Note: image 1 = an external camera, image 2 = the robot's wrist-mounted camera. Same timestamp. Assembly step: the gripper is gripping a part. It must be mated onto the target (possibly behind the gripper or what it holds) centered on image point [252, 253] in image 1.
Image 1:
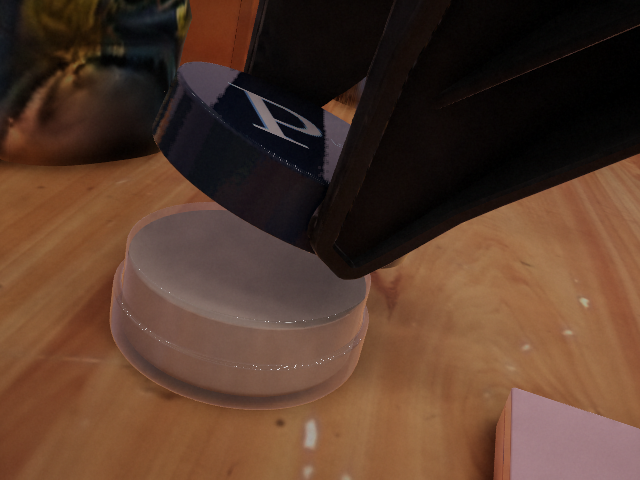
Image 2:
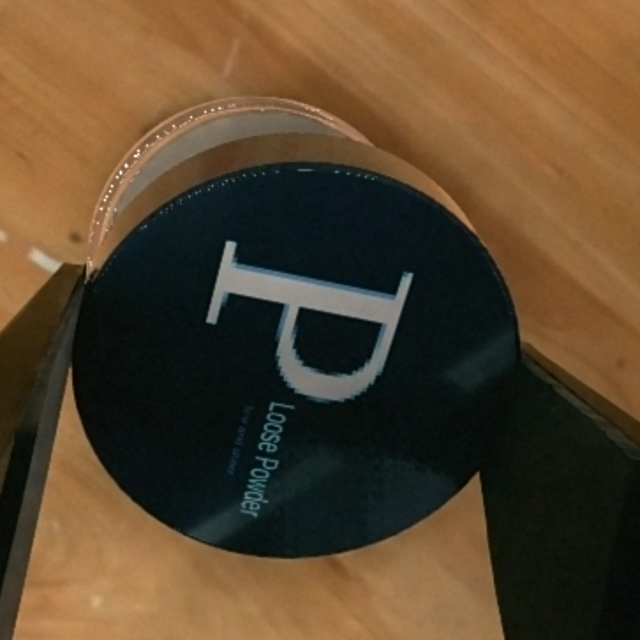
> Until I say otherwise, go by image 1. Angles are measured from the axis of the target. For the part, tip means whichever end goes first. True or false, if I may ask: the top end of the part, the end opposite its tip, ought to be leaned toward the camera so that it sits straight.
True
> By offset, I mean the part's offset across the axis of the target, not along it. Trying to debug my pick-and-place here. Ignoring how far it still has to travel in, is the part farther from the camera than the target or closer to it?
Farther
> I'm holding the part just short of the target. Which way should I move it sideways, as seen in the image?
Left.
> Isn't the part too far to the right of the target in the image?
Yes
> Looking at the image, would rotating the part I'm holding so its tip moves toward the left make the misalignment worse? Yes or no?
Yes
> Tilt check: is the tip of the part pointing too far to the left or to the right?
left
